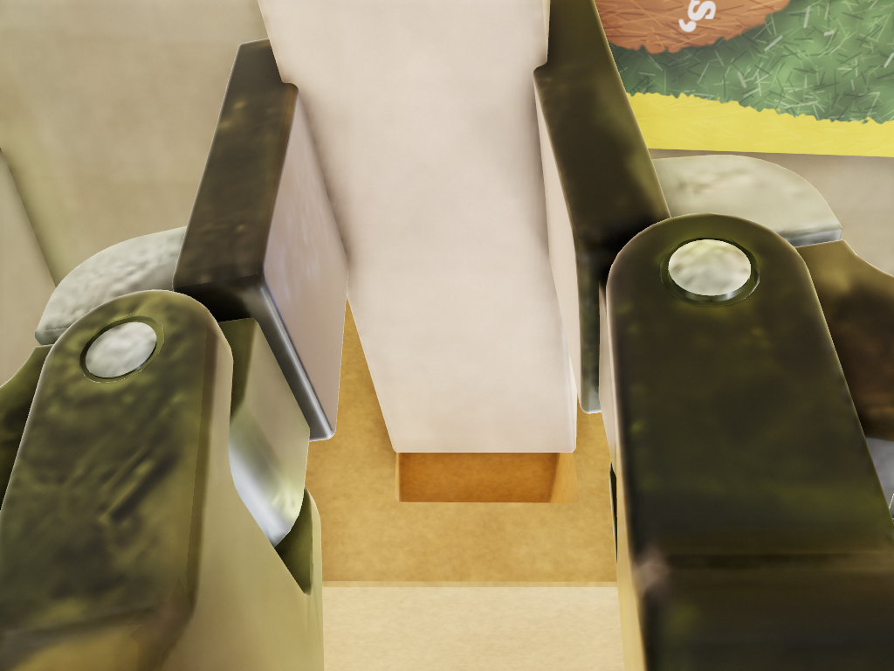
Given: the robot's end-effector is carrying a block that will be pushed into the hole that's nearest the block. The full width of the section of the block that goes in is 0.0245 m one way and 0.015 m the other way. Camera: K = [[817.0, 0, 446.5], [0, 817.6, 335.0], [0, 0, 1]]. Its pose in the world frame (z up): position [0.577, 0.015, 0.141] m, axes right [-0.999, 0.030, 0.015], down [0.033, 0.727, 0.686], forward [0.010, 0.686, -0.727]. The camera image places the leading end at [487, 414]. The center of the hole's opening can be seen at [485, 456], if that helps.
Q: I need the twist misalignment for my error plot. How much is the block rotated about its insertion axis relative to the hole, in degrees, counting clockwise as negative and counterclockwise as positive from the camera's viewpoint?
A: -8.2°
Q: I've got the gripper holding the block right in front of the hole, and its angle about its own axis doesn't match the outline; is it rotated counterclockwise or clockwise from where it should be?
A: It's rotated 8.2° clockwise from where it should be.
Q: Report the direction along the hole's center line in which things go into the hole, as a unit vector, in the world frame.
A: [0.06, 1.00, 0.00]
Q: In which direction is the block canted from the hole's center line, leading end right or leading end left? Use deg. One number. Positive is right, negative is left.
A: 10.8
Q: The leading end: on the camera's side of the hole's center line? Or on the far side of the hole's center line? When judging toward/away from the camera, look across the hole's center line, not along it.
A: far side
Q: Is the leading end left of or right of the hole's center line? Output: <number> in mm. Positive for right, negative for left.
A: 0
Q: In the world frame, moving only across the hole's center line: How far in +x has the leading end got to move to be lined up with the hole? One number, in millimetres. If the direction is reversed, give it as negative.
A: 0
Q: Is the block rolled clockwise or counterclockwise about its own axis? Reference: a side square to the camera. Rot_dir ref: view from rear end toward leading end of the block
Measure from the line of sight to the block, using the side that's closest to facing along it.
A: clockwise
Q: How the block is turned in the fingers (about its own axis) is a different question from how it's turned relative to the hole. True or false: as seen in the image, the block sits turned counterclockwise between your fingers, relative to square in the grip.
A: False
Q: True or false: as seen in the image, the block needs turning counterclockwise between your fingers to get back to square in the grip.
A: True
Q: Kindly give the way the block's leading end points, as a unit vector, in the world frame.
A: [-0.12, 0.99, 0.04]
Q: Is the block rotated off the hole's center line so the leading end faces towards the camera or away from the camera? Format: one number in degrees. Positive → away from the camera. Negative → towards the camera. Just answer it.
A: -0.9
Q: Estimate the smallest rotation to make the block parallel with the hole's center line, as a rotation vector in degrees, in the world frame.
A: [-2, 0, -11]
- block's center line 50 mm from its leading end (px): [426, 69]
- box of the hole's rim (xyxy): [394, 413, 581, 503]
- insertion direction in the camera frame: [-0.03, 0.73, 0.69]
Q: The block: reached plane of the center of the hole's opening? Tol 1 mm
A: no
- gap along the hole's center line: 7 mm
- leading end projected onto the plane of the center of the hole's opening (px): [484, 446]
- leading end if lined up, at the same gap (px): [488, 424]
